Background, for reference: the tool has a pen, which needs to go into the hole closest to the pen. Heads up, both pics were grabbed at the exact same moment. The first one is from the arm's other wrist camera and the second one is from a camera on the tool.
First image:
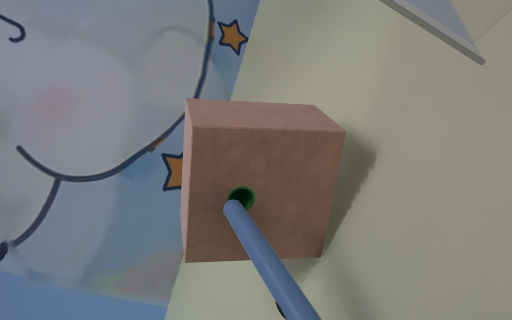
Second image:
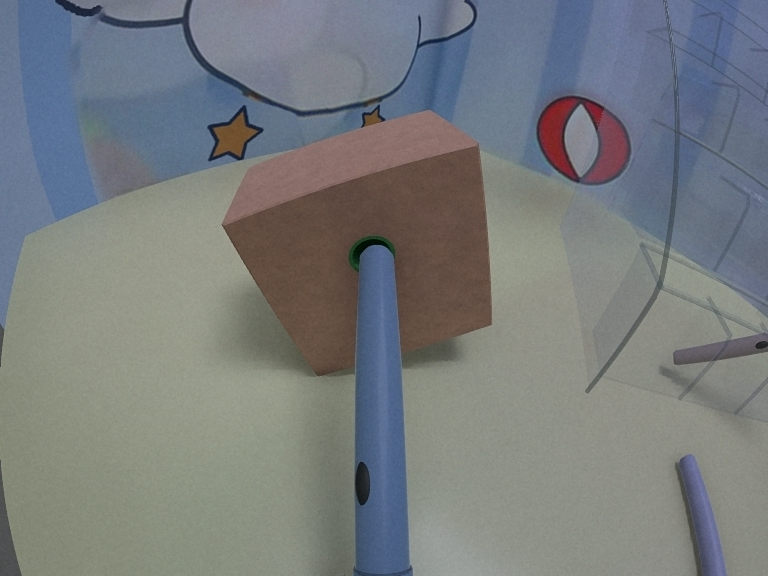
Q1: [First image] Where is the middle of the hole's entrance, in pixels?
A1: (241, 199)
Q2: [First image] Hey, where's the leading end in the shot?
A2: (230, 205)
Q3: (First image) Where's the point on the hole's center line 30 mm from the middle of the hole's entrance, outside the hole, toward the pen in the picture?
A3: (252, 228)
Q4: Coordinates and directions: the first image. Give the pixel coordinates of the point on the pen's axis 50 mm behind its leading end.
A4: (276, 277)
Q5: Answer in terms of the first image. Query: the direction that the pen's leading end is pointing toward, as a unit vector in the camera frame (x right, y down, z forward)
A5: [-0.45, -0.56, 0.69]
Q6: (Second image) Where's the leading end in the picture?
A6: (376, 252)
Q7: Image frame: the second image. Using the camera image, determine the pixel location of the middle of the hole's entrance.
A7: (372, 256)
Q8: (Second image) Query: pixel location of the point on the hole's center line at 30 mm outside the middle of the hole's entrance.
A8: (387, 318)
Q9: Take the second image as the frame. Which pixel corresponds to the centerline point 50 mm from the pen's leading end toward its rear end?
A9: (379, 425)
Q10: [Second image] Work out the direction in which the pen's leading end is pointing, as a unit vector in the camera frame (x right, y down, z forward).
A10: [-0.02, -0.86, 0.52]
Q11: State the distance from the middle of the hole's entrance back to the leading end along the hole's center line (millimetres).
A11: 10 mm
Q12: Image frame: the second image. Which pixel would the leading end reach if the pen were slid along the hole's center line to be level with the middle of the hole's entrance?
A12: (371, 235)
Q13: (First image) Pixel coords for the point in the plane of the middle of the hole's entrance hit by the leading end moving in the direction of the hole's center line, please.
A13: (227, 195)
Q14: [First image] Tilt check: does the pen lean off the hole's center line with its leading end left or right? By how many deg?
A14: Left, 11 degrees
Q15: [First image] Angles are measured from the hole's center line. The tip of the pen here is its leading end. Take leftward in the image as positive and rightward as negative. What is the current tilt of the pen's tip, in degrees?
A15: 11°
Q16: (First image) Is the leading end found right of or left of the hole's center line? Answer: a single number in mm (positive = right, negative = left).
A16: -7
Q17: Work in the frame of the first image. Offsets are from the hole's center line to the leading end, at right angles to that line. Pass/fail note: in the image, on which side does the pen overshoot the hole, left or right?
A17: Left
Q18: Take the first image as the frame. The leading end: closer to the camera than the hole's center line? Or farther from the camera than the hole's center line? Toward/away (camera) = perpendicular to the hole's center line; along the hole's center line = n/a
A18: Closer
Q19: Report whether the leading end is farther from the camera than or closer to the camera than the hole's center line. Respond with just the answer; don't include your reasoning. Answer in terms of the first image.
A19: Closer
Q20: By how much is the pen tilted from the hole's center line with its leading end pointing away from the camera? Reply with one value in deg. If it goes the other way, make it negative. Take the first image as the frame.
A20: -18
